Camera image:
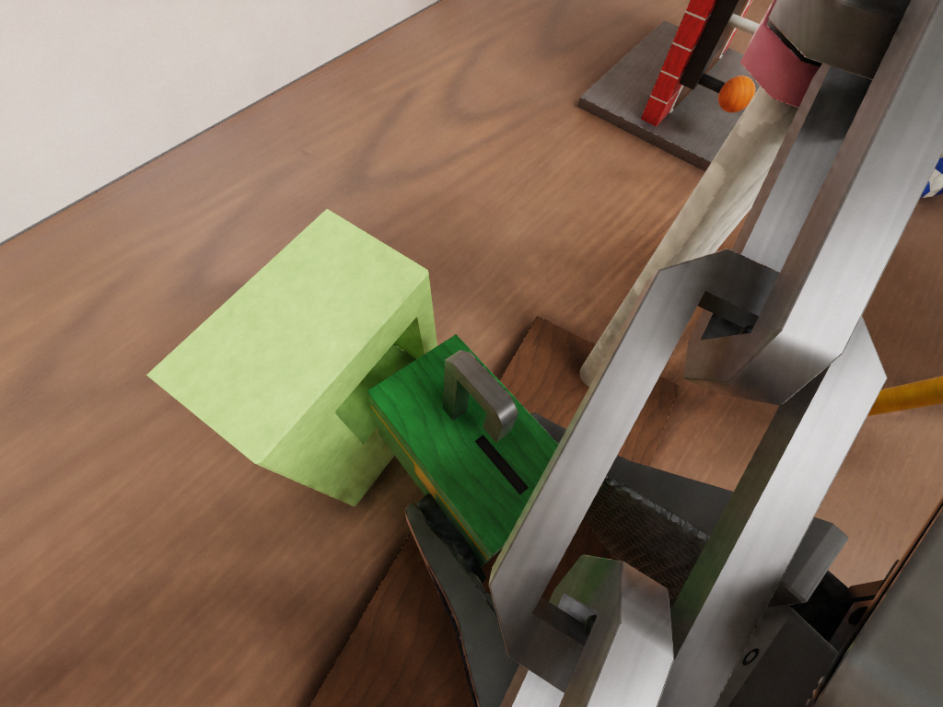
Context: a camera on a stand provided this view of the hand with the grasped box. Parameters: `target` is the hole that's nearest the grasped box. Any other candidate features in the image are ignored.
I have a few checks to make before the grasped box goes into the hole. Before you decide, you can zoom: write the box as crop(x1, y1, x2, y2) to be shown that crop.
crop(280, 270, 610, 600)
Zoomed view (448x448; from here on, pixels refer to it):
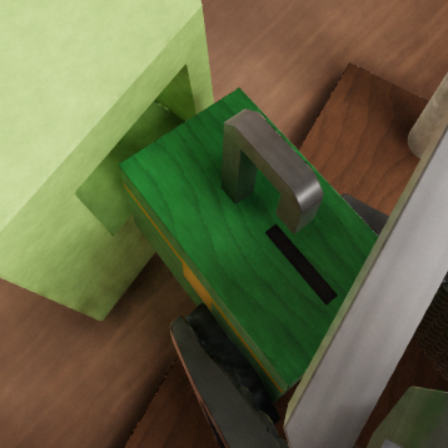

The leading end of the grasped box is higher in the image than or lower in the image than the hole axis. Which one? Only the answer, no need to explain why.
higher

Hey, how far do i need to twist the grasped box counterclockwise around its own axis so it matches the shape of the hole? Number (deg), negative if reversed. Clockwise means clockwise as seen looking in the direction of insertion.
7

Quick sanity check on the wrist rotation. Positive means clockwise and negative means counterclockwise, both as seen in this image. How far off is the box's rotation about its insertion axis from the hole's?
7°

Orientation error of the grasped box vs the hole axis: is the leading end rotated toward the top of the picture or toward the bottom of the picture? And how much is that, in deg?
15° up

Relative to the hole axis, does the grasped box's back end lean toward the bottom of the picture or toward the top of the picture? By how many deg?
15° down

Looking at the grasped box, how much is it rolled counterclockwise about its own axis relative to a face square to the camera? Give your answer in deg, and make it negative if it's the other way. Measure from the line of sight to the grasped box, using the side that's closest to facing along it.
-15

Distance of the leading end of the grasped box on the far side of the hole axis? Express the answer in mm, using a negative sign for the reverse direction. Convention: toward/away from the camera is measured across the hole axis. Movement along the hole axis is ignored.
2

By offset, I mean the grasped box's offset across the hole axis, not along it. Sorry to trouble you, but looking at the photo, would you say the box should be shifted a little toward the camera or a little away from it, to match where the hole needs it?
toward

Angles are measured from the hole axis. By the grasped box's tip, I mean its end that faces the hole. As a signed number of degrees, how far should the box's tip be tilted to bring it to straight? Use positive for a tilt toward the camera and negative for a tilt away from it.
+7°

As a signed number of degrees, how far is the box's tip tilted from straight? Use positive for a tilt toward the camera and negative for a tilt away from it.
-7°
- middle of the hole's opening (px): x=147, y=156
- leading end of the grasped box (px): x=184, y=158
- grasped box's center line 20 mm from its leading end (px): x=235, y=221
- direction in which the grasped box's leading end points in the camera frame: [-0.63, -0.69, 0.36]
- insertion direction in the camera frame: [-0.82, -0.53, 0.22]
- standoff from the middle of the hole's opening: 7 mm
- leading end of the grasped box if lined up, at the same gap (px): x=170, y=173
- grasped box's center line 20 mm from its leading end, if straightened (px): x=252, y=205
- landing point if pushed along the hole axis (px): x=160, y=142
